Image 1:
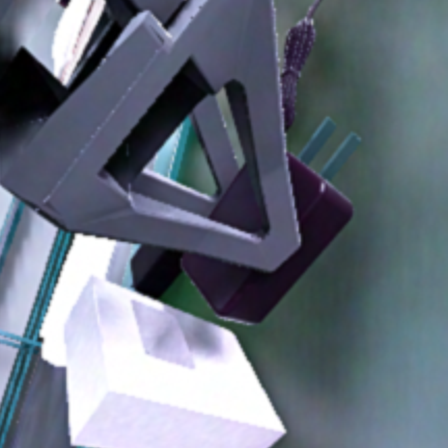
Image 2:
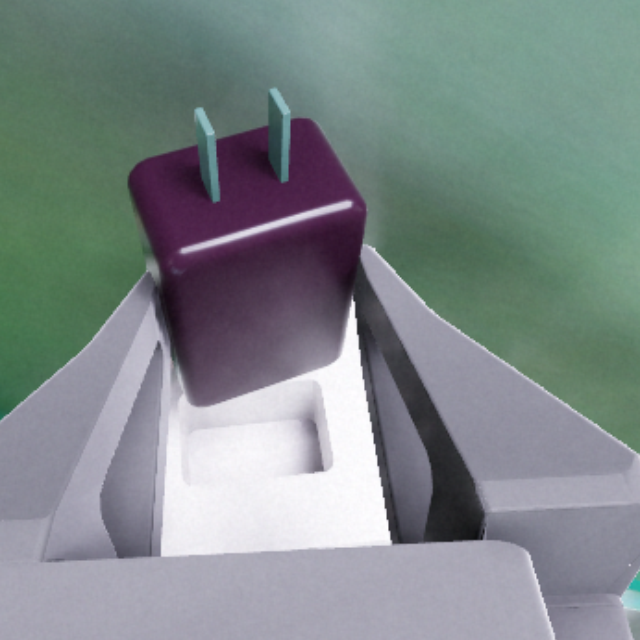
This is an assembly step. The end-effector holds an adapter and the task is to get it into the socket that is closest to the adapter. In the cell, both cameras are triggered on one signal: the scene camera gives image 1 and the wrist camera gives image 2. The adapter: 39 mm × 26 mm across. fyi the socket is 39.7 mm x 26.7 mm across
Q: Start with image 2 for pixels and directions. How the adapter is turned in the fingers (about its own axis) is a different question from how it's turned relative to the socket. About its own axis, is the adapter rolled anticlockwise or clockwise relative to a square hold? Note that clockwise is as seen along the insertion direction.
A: anticlockwise
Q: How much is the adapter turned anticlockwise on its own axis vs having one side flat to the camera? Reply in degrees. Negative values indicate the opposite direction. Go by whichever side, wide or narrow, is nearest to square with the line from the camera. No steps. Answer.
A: 18
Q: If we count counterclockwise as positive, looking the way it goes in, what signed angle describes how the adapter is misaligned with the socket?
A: 14°
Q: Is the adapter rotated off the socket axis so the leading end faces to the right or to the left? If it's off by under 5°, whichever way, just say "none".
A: none
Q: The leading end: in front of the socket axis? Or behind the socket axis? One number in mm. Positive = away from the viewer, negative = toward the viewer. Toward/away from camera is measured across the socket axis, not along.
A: 10.5
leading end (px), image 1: [215, 296]
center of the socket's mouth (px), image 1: [162, 333]
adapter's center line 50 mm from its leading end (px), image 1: [293, 194]
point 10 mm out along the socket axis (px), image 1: [174, 316]
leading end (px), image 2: [250, 345]
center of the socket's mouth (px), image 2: [254, 430]
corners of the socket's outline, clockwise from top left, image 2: [177, 393], [320, 378], [335, 470], [182, 487]
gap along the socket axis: 27.4 mm
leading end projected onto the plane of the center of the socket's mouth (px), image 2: [253, 394]
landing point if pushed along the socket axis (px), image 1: [181, 341]
